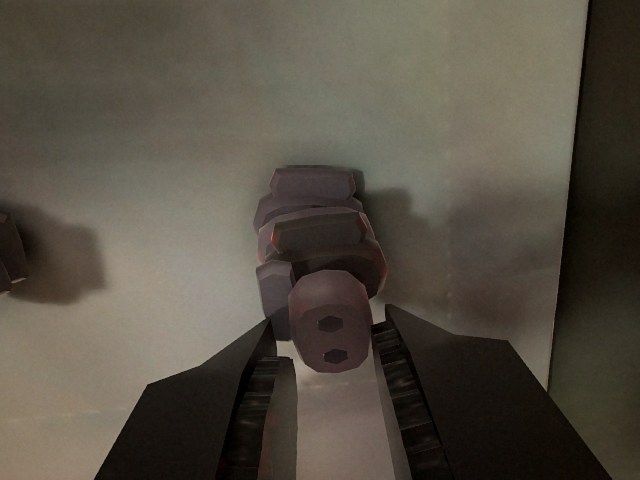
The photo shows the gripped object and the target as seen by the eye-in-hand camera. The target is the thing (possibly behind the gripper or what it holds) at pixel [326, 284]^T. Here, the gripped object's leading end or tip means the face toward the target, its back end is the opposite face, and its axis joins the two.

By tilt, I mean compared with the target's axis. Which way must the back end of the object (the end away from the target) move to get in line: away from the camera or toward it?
Toward it

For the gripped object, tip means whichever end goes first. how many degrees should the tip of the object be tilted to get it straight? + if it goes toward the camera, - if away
-13°

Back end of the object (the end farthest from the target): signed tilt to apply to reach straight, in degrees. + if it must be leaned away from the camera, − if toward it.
-13°

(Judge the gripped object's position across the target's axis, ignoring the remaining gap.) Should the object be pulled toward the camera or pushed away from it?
pulled
